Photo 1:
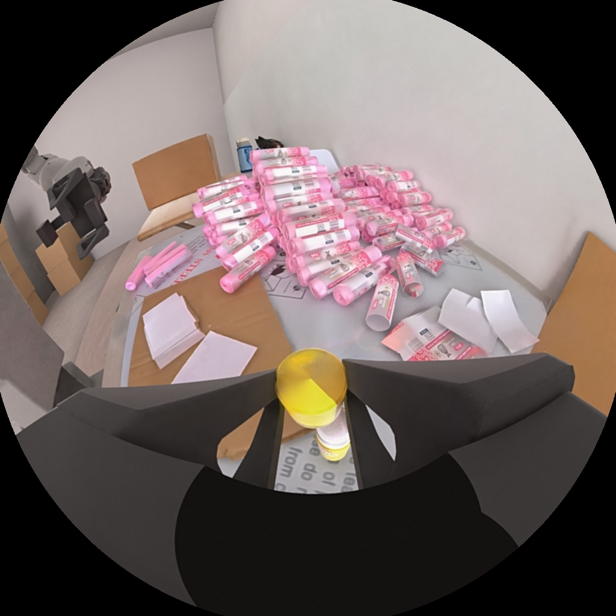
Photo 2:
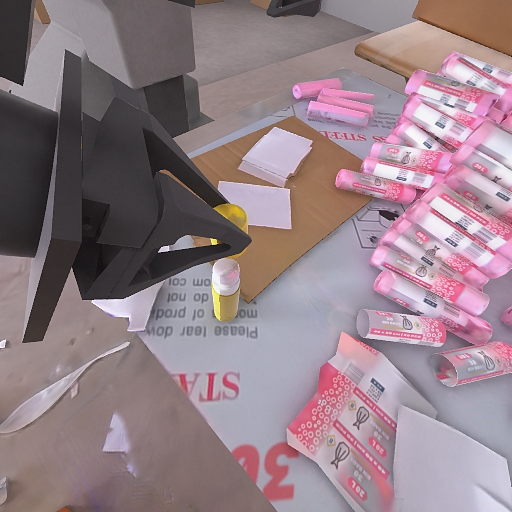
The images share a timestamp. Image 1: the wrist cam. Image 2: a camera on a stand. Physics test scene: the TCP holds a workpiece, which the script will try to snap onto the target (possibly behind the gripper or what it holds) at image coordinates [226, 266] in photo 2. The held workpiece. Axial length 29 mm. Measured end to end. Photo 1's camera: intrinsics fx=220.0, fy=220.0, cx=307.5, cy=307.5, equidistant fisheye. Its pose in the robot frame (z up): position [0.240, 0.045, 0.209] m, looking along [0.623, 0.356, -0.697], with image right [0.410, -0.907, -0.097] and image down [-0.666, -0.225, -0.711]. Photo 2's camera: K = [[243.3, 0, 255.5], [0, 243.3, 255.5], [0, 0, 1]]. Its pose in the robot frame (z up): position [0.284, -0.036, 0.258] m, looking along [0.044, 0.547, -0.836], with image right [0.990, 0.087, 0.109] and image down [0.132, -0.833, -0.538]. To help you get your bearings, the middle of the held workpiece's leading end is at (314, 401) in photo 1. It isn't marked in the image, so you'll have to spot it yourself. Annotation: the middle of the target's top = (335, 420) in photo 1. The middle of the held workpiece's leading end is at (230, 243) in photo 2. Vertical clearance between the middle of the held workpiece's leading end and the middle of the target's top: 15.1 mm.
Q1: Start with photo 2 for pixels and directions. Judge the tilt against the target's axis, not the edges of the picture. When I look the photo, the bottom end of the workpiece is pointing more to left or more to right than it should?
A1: right
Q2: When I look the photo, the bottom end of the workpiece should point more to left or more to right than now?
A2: left
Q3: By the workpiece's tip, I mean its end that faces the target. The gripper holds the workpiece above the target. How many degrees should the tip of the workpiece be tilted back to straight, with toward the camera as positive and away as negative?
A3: +3°
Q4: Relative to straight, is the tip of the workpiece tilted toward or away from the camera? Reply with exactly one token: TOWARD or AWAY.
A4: AWAY
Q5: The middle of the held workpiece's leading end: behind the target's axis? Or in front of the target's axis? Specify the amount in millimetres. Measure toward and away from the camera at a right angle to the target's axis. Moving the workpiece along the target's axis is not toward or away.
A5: Behind, 11 mm
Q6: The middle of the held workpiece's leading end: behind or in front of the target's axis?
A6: Behind
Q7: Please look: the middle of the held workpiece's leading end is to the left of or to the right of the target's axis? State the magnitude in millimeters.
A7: Right, 2 mm
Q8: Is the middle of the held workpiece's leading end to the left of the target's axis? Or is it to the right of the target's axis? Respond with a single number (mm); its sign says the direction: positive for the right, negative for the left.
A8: 2
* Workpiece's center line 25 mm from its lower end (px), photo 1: (311, 382)
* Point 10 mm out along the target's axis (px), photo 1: (335, 414)
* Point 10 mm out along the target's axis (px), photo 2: (226, 259)
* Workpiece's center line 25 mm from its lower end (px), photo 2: (227, 222)
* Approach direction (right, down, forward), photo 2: [-0.11, 0.54, 0.84]
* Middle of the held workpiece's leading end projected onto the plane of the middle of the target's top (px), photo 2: (229, 254)
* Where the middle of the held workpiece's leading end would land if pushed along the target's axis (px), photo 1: (316, 411)
